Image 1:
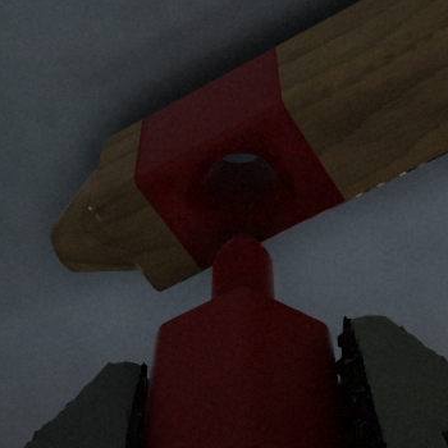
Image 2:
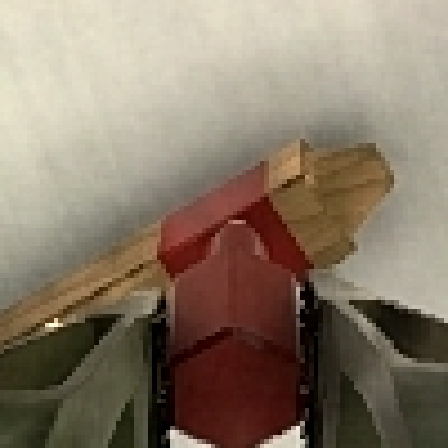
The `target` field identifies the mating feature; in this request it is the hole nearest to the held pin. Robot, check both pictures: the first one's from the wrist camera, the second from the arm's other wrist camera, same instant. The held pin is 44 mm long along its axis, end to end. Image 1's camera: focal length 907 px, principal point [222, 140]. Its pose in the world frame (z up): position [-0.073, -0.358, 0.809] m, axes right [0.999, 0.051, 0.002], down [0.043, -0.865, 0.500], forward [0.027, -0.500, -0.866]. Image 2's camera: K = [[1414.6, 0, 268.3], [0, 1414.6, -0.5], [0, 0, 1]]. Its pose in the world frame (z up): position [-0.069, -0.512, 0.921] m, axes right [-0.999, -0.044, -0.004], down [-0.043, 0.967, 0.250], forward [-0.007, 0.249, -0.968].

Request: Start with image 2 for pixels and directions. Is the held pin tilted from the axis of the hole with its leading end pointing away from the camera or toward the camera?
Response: toward
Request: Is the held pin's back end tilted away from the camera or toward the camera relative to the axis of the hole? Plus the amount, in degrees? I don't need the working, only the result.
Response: away, 4°
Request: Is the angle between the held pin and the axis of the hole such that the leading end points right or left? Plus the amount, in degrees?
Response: left, 1°
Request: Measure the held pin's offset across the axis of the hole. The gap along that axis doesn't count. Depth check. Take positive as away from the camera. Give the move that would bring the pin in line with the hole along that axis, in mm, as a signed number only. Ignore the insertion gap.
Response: +7
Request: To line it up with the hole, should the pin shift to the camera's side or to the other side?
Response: the other side
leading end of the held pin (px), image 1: [242, 242]
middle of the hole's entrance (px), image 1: [241, 193]
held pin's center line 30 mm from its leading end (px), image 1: [243, 418]
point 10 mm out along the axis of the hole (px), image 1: [243, 244]
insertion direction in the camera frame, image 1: [0.00, -0.50, 0.87]
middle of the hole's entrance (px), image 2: [238, 267]
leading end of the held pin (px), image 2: [236, 227]
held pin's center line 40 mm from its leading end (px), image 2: [234, 378]
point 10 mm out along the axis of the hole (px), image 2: [236, 296]
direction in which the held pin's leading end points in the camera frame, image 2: [-0.02, -0.32, 0.95]
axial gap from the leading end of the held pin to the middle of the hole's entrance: 0 mm
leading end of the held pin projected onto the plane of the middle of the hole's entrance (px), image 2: [236, 226]
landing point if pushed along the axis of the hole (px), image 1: [242, 240]
